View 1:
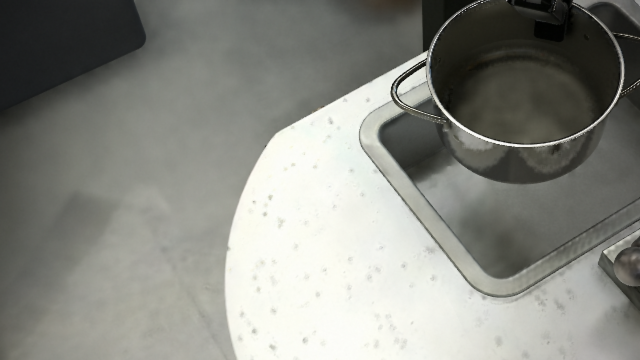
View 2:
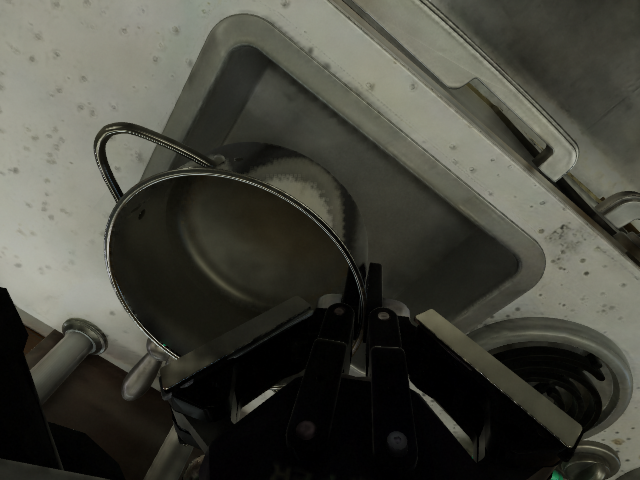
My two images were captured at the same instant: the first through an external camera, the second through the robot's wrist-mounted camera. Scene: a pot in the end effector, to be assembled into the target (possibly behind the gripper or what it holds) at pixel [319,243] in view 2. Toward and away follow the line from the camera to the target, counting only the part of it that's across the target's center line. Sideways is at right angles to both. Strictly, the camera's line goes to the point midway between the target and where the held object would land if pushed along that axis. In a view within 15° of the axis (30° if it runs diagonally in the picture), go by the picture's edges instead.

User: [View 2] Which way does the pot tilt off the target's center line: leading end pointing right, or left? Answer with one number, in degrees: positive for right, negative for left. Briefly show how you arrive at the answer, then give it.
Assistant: Leading end at x=271, y=233
50 mm back along its center line: x=240, y=283
If it were straight, that would be at x=242, y=283
The difference has a component of 1.5 px left
At about 2.02 px/mm, that's 1.5 / 2.02 = 0.7 mm
Its rear end leans asin(0.7 / 50) = 1° that way, so its leading end points right
Answer: 1

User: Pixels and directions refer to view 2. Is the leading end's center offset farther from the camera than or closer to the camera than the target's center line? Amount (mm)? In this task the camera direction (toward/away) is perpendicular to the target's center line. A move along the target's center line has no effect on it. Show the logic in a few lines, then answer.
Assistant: View 2: leading end at x=271, y=233, target at x=319, y=243
View 1: leading end at x=518, y=118, target at x=556, y=129
Let g be the gap along the axis, d the offset away from view 2's camera, and s the offset to the right in view 2
s ≈ -30.8 mm
In view 2 it looks 4.6 mm out along the axis: 0.54 g + 0.83 d + 0.09 s = 4.6
In view 1 it looks 4.1 mm out along the axis: 0.58 g - 0.43 d + 0.69 s = 4.1
Solving: g = 33.9 mm, d = -13.2 mm
Answer: closer, 13.2 mm

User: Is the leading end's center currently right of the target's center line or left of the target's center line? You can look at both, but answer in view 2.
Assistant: left
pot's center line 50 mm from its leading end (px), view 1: x=523, y=75
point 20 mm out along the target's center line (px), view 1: x=559, y=113
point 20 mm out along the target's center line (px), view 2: x=313, y=259
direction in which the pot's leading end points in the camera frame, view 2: [0.21, -0.51, 0.84]
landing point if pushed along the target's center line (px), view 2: x=286, y=209
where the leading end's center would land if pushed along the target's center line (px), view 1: x=515, y=145
